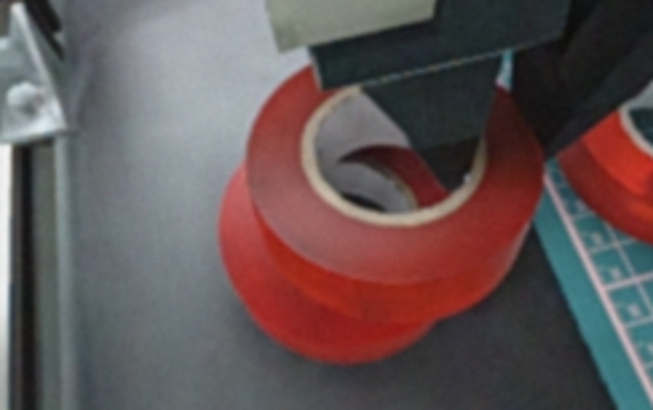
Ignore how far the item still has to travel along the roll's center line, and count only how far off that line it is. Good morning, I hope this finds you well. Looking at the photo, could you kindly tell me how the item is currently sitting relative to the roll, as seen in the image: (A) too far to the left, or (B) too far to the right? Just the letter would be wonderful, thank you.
B
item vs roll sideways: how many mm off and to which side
10.2 mm, right
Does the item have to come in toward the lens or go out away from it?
in
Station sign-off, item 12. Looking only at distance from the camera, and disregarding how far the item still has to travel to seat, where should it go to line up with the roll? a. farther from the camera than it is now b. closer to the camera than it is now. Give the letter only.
b
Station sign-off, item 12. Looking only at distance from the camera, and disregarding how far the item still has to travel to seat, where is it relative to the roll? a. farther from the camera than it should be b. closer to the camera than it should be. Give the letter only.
a
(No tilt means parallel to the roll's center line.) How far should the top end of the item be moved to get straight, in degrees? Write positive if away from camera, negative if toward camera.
-7°
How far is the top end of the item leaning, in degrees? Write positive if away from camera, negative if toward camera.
+7°
